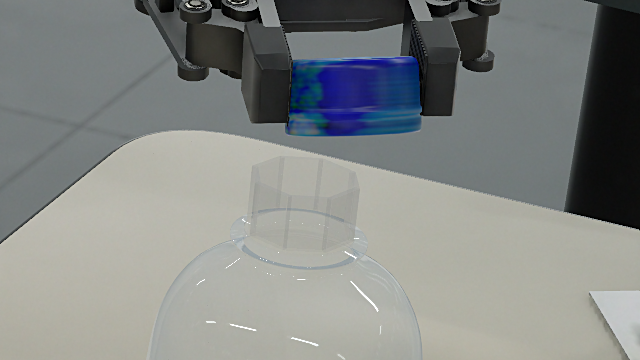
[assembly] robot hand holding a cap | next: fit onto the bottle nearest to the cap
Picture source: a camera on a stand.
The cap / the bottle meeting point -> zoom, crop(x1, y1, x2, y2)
crop(240, 0, 560, 320)
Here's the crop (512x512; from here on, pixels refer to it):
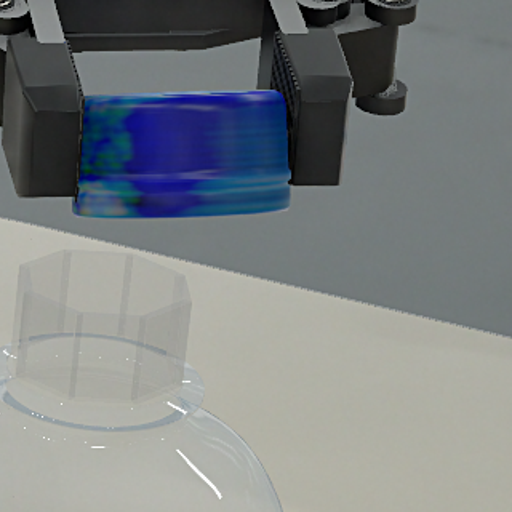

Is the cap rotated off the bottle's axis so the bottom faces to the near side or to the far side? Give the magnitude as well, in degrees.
Near side, 19°

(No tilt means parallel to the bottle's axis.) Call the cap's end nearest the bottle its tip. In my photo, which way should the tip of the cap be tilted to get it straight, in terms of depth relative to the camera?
Away from the camera

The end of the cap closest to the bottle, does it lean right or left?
It leans right.

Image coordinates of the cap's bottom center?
[181, 212]

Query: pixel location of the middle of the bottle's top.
[104, 283]

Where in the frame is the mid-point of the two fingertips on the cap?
[188, 149]

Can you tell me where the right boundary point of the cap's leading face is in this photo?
[291, 208]

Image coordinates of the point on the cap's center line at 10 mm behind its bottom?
[179, 142]

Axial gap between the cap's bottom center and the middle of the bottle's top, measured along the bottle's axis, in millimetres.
12.3 mm

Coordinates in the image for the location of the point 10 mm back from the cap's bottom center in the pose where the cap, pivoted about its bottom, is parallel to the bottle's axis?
[189, 147]

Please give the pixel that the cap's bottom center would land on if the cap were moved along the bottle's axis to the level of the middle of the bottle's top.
[172, 291]
